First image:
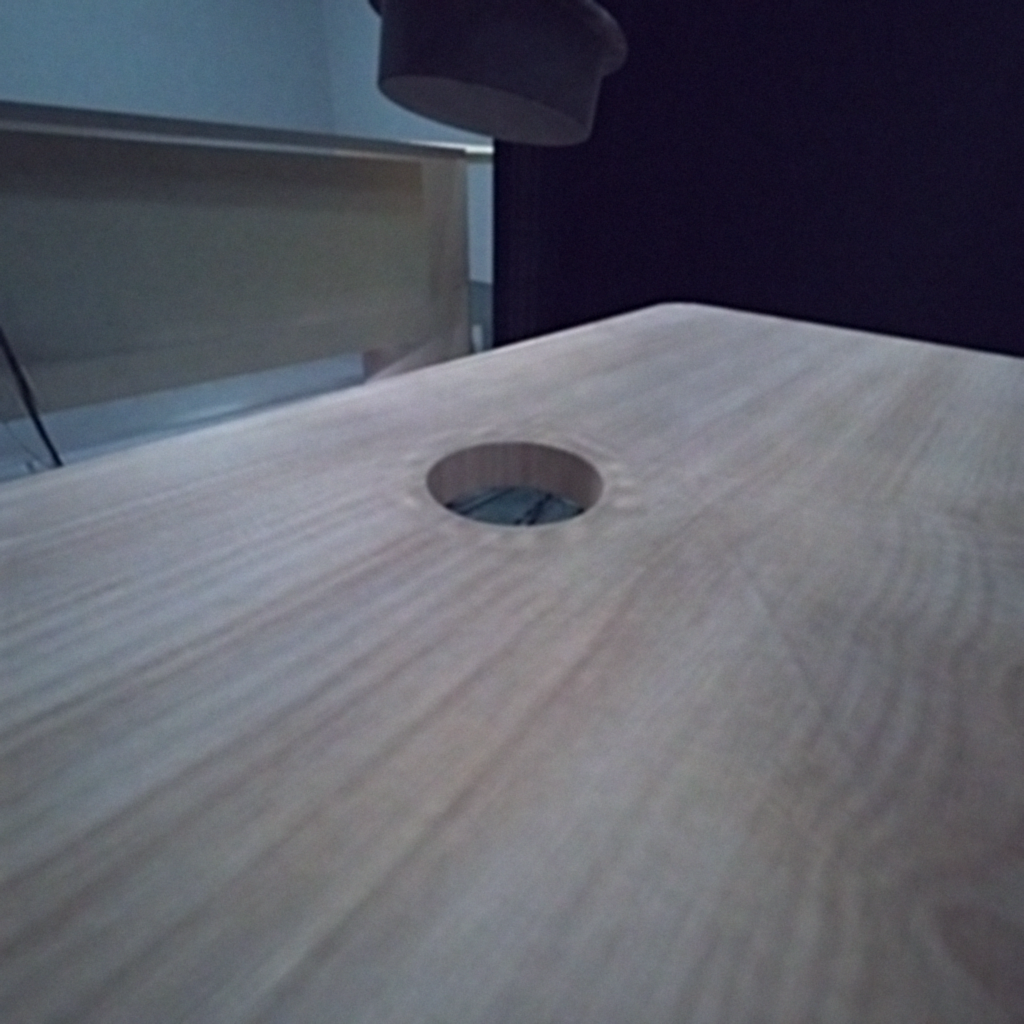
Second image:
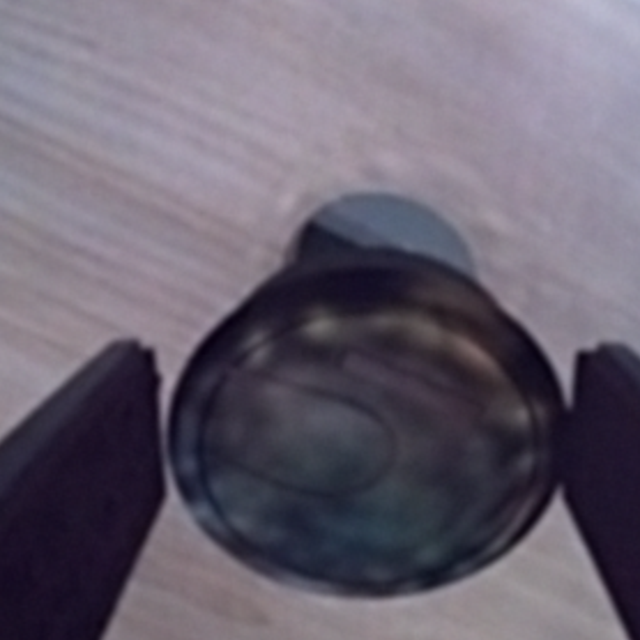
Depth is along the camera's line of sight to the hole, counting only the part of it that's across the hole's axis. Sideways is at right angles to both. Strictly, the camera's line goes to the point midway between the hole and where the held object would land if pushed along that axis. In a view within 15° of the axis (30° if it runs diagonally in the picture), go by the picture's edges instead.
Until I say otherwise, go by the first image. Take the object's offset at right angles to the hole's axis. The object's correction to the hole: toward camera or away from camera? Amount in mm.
Toward camera, 12.3 mm.
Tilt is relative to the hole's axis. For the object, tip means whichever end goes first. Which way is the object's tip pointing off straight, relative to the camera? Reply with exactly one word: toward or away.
toward
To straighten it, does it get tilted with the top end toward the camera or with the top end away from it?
Top toward
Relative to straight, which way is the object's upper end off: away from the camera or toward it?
Its upper end is off away from the camera.
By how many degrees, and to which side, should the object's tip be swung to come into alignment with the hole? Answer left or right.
8.7 degrees, right
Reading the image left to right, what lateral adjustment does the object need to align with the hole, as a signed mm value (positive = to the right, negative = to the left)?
+8.2 mm
